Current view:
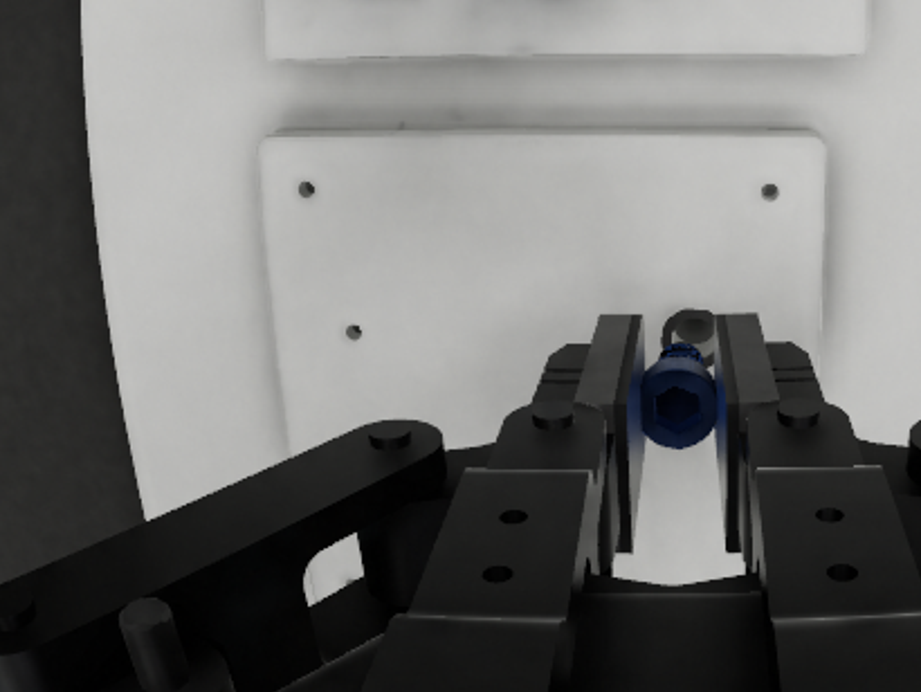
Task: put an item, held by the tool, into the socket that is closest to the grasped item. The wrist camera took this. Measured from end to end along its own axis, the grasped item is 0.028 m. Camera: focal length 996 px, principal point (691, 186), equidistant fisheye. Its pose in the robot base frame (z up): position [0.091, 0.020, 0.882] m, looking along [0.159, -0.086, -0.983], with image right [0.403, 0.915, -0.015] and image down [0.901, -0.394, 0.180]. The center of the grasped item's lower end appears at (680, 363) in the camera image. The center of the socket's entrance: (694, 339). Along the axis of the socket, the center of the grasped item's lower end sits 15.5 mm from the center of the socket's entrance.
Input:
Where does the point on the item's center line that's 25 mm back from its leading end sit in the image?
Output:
(678, 404)
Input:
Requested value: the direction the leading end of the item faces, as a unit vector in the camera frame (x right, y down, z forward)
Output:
[0.00, -0.07, 1.00]
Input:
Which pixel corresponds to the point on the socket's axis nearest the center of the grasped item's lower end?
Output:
(693, 368)
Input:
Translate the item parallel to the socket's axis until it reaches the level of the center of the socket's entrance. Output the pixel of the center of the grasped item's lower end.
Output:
(682, 335)
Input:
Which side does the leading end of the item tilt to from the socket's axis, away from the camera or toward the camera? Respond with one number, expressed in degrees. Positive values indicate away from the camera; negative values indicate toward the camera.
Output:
+6
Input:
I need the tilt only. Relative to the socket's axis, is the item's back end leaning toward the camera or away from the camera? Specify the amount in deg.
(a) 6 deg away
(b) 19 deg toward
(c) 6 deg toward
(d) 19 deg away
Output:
c
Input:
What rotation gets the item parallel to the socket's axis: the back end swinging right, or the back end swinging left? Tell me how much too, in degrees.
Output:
left, 1 deg
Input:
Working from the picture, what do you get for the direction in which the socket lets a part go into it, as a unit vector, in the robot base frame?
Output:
[0.00, 0.00, -1.00]
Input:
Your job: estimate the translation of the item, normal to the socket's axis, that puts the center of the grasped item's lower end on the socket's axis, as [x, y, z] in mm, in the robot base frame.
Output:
[1.7, 1.7, 0.0]
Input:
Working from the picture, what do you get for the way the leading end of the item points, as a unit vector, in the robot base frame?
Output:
[0.09, -0.06, -0.99]
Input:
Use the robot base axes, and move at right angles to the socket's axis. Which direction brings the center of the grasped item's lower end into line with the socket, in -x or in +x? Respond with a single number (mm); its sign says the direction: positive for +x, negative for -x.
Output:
+2
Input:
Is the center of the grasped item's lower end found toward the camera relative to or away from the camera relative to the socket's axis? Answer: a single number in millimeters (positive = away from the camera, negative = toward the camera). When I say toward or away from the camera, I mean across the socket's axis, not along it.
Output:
-1
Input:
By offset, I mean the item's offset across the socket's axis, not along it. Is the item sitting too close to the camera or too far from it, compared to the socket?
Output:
Too close
